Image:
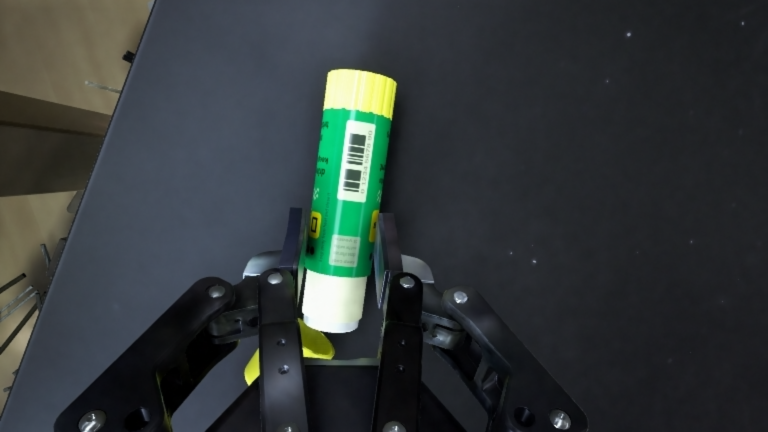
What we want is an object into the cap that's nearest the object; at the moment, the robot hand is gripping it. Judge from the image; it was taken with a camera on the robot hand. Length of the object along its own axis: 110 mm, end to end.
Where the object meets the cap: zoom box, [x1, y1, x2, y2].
[180, 82, 530, 432]
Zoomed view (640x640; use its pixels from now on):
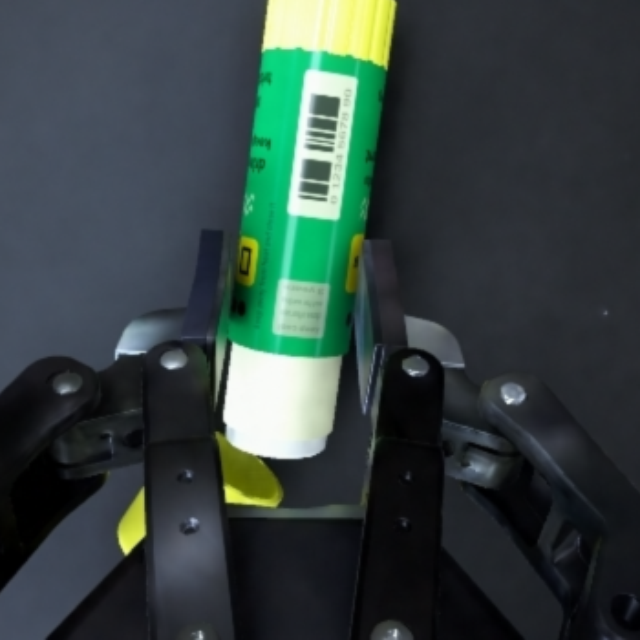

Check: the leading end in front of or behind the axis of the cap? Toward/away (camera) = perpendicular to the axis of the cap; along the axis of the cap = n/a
In front

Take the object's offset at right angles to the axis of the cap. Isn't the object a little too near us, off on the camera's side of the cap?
Yes

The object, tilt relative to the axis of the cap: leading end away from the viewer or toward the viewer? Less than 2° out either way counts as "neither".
Away

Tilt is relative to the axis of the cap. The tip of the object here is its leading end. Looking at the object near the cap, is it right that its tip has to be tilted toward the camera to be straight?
Yes
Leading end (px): [275, 441]
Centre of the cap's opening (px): [232, 462]
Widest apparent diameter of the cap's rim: 109 px
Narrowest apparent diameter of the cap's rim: 38 px
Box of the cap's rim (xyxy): [185, 428, 277, 498]
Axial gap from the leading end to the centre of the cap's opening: 11.9 mm
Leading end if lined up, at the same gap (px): [259, 424]
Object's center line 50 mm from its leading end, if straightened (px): [390, 275]
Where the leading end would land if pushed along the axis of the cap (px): [248, 480]
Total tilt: 27°
